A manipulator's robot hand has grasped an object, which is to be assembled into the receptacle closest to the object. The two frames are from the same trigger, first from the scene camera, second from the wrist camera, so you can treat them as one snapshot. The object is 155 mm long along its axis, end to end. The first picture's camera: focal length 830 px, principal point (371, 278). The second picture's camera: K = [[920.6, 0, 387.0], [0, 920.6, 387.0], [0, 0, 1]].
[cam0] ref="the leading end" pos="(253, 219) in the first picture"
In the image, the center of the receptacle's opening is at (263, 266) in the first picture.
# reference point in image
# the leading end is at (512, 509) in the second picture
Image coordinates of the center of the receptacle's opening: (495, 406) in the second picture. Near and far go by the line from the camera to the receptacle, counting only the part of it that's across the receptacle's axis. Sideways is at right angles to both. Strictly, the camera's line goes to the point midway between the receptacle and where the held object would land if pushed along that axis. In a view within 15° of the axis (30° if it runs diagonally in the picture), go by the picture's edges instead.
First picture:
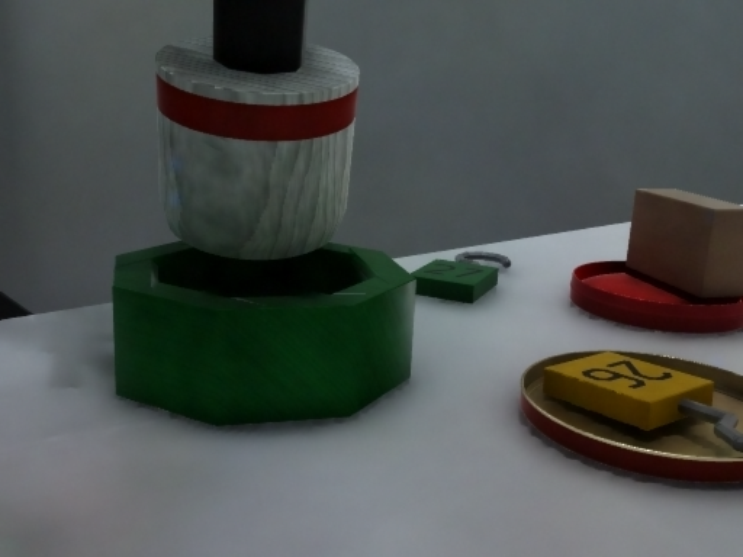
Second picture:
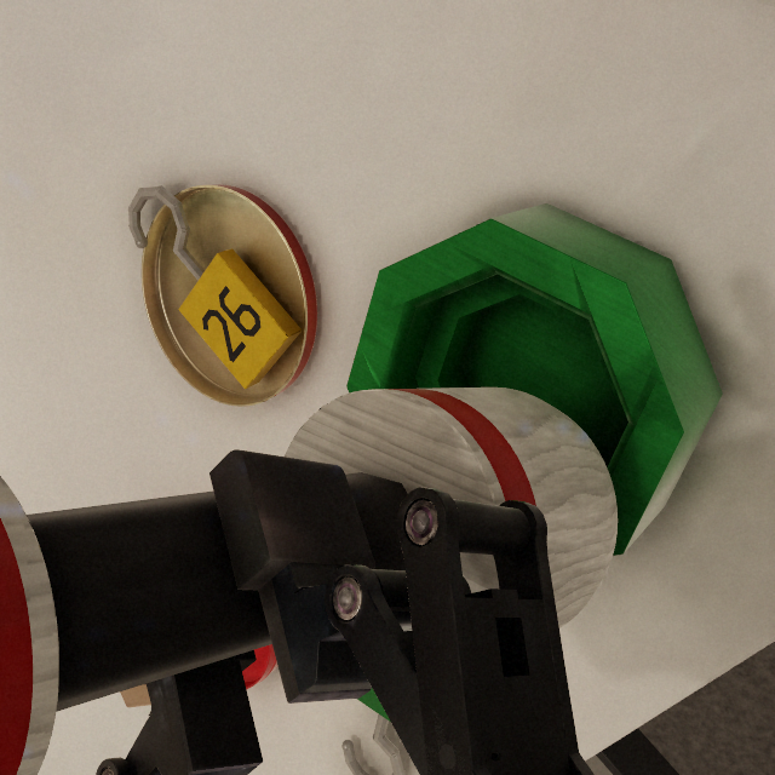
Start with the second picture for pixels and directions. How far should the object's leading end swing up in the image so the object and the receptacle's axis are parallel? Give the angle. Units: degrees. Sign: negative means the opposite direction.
14.5

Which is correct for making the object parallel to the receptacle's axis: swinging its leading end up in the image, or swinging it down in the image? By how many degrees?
Up, 14.5°
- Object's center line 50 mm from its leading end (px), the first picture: (259, 45)
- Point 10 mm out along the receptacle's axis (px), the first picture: (263, 229)
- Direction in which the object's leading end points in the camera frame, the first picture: [-0.10, 0.86, 0.49]
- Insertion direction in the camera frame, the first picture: [-0.05, 0.97, 0.25]
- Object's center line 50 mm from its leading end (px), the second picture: (359, 542)
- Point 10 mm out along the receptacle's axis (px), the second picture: (473, 420)
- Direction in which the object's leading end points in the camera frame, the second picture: [0.63, -0.01, 0.78]
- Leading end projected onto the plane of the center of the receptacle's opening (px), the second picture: (529, 494)
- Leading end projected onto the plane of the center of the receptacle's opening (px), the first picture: (253, 249)
